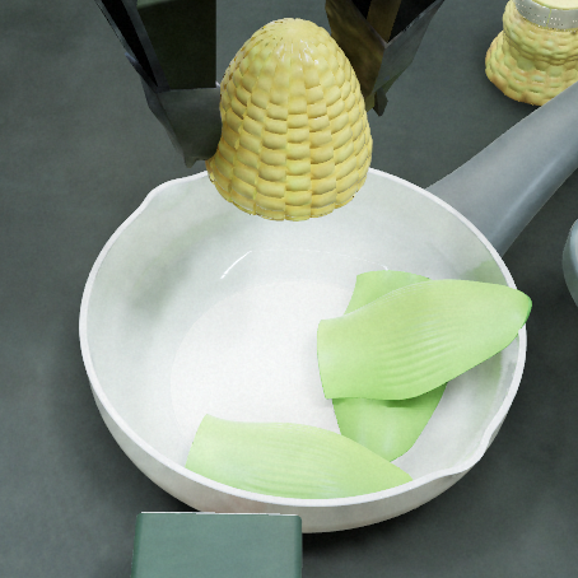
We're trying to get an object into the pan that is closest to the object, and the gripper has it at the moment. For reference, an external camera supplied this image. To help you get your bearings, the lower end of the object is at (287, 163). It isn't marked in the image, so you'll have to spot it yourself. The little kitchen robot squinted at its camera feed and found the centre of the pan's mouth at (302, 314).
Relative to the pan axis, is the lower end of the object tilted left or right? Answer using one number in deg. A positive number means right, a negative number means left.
0.0
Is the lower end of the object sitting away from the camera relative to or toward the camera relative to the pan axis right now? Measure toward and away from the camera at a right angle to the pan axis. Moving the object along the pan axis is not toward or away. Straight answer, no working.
Away
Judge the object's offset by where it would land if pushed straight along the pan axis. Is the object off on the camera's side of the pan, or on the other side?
the other side
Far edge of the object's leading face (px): (290, 108)
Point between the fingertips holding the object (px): (277, 142)
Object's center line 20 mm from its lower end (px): (290, 97)
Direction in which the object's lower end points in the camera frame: [-0.03, 0.57, 0.82]
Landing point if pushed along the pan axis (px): (282, 284)
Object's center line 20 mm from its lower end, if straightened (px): (290, 96)
